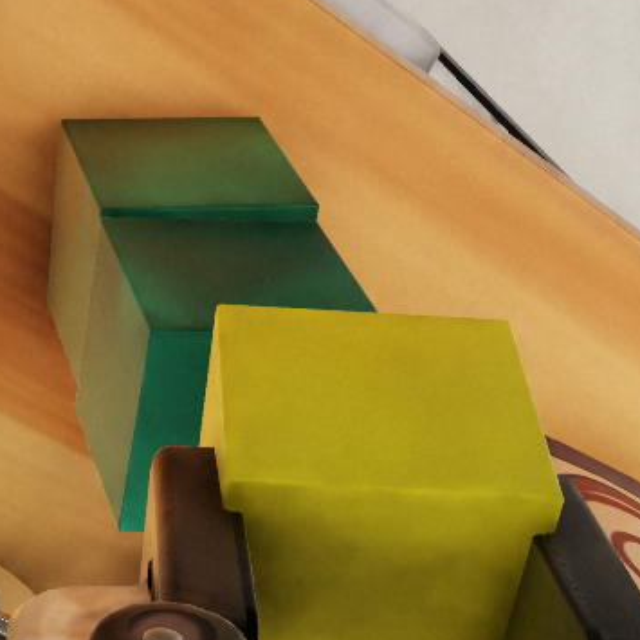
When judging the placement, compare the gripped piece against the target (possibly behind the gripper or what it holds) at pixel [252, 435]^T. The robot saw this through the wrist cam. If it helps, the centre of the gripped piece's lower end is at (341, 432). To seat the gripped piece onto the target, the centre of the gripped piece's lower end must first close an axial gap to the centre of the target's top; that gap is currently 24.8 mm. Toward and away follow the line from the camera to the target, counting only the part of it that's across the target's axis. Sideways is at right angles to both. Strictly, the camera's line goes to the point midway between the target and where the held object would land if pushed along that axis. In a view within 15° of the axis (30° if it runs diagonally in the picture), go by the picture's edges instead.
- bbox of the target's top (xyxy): [117, 328, 395, 535]
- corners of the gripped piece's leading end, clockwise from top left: (216, 302), (511, 320), (453, 549), (188, 533)
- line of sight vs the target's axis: 37 degrees
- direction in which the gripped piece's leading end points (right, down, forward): [0.06, -0.63, 0.77]
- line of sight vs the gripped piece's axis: 37 degrees
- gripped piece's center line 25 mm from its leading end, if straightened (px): (424, 579)
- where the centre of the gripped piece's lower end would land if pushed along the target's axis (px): (274, 315)

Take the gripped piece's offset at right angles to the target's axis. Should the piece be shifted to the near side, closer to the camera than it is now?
No

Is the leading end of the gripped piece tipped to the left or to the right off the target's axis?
right

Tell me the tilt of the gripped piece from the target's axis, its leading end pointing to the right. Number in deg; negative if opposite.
+12

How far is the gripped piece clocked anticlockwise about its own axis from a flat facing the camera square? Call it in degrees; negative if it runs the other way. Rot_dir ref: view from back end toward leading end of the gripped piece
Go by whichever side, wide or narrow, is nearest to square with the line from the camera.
-15

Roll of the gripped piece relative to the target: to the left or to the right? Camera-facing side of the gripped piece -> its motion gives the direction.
left

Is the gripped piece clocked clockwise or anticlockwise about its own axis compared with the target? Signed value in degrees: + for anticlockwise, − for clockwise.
+4
